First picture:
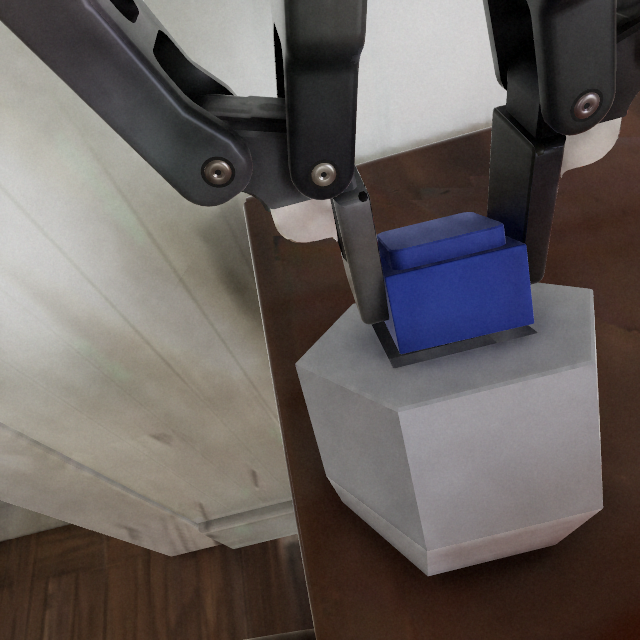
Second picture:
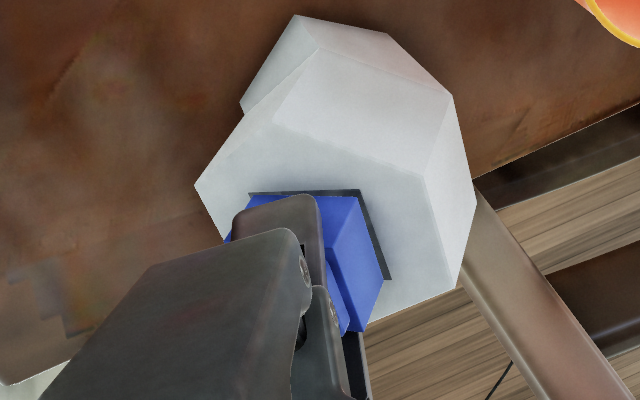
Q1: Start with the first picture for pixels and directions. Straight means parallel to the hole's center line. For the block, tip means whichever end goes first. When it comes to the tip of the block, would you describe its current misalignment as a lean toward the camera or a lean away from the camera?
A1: Toward
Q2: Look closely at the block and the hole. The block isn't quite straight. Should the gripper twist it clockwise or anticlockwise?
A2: anticlockwise
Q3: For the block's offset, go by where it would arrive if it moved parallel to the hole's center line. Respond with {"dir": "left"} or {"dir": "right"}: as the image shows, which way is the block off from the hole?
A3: {"dir": "right"}
